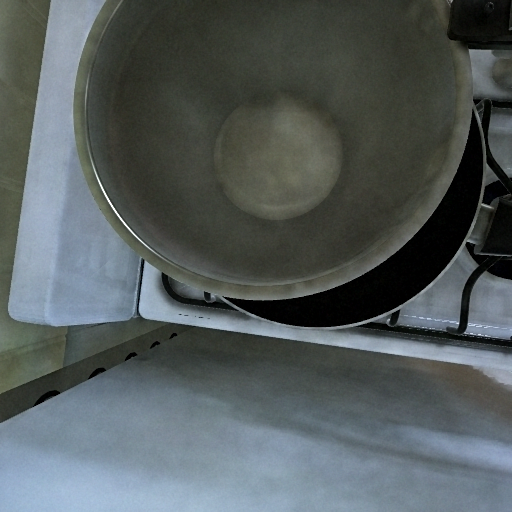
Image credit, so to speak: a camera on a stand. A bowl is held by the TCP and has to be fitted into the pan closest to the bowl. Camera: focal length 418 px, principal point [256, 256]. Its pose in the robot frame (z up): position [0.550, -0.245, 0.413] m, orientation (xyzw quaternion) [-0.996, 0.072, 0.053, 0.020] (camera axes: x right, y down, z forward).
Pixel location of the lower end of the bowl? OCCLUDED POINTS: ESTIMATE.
[277, 156]
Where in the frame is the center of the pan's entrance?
[314, 166]
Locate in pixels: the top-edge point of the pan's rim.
[313, 8]
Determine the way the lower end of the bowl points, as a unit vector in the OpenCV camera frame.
[0.13, 0.03, 0.99]
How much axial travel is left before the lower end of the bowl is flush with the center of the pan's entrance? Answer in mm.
Unclear from nearly end-on: roughly 0 to 12 mm. A look from the side would help.
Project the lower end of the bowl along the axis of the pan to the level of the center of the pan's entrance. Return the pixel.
[277, 157]
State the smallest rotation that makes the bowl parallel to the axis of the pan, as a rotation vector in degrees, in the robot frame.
[0, 1, 0]
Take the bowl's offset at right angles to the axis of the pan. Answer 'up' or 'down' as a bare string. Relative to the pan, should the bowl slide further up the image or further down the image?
down
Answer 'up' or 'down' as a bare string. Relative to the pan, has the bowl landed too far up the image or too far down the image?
up
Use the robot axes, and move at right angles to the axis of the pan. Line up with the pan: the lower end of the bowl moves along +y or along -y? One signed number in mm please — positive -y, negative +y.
11.9
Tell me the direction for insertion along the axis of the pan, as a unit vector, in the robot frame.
[0.00, 0.00, -1.00]
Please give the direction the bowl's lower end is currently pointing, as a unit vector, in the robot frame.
[0.02, 0.00, -1.00]
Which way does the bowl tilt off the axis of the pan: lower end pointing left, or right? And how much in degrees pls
right, 1°
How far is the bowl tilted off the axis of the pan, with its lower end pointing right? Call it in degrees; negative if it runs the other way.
1
